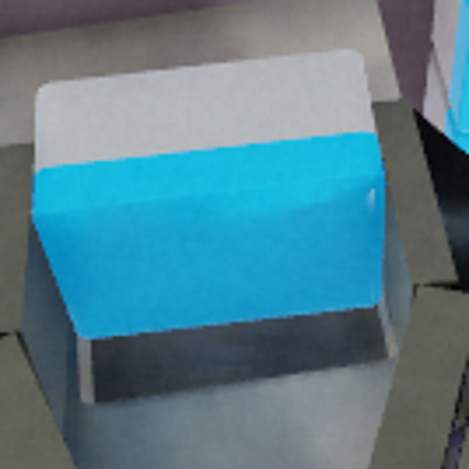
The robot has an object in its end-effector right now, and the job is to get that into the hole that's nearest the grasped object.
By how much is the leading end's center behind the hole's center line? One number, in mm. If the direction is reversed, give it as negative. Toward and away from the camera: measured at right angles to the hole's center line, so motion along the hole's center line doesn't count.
8
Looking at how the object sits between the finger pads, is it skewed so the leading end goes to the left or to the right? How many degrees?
0 degrees
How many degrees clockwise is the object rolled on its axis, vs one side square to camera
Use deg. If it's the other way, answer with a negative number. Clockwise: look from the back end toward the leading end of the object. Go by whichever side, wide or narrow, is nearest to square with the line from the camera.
4
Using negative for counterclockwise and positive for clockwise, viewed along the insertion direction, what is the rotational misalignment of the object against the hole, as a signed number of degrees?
+2°
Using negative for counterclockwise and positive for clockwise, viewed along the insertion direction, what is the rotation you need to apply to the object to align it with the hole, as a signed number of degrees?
-2°
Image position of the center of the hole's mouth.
(229, 306)
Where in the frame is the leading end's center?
(224, 260)
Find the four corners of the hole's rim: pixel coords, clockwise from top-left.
(74, 258), (367, 215), (398, 359), (80, 406)
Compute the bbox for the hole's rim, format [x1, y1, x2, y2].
[74, 215, 398, 406]
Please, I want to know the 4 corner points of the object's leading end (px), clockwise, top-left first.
(80, 215), (358, 184), (381, 309), (79, 343)
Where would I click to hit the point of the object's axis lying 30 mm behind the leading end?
(207, 152)
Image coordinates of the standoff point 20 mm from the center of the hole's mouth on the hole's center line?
(217, 247)
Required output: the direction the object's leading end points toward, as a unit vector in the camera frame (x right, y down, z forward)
[0.07, 0.60, 0.80]
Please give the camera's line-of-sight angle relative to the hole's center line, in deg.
28 degrees
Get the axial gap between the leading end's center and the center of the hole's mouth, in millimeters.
2 mm
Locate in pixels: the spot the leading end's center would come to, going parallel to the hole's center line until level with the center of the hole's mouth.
(226, 267)
